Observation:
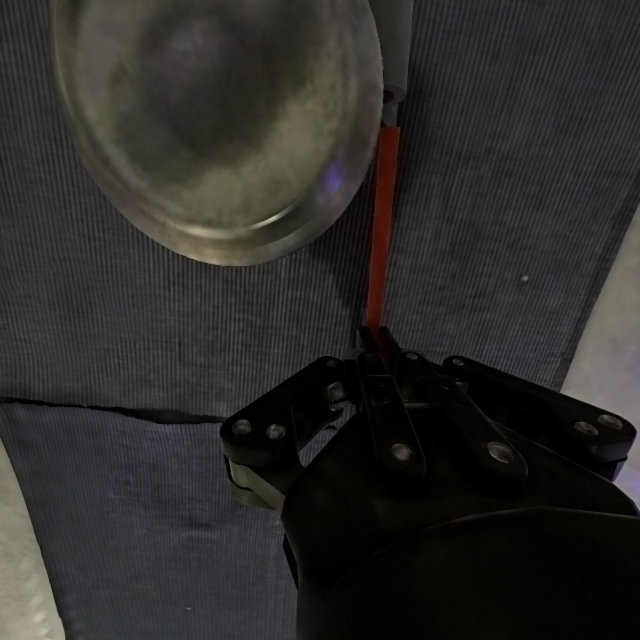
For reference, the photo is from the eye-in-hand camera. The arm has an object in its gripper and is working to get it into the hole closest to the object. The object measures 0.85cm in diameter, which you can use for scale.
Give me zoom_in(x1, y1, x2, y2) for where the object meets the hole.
zoom_in(350, 70, 490, 210)
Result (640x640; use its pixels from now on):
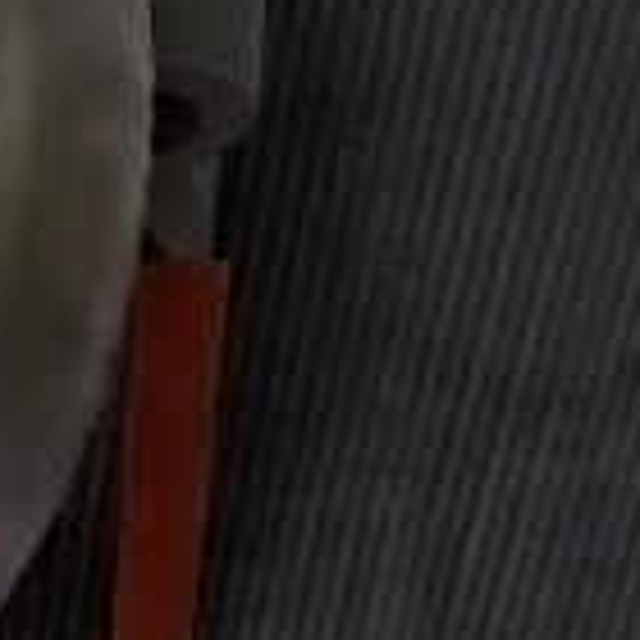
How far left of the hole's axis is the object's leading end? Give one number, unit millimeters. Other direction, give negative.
-6.0
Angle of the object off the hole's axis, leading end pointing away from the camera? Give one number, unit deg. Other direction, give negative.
-5.9
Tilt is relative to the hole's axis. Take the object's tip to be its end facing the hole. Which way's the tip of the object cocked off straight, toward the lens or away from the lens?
Toward
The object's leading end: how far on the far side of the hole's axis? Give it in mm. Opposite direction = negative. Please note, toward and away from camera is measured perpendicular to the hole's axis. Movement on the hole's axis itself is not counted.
1.9
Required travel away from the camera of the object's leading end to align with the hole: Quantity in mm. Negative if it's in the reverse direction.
-1.9
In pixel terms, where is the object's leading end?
(184, 269)
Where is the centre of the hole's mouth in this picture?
(129, 127)
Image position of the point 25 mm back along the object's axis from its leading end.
(160, 547)
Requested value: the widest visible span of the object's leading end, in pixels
87 px
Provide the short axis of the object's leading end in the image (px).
20 px
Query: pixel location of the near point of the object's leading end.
(185, 258)
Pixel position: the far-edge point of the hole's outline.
(129, 160)
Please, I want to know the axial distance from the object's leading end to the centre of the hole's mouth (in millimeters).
11.4 mm
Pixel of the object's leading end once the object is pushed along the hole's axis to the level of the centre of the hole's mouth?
(193, 130)
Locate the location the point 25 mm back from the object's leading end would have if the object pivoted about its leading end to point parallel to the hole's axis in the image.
(166, 544)
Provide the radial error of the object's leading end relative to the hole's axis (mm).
6.3 mm
